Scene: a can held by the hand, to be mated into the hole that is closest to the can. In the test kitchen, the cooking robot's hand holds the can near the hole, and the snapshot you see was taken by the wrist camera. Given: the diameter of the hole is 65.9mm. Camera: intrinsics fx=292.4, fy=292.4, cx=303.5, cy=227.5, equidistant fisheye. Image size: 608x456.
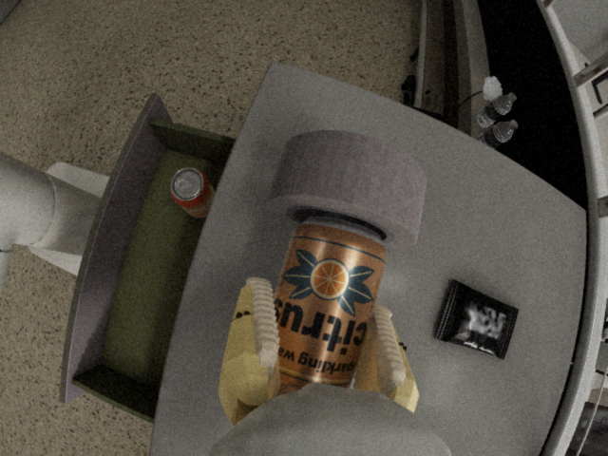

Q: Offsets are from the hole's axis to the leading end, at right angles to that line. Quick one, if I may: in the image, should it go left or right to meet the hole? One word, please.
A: left
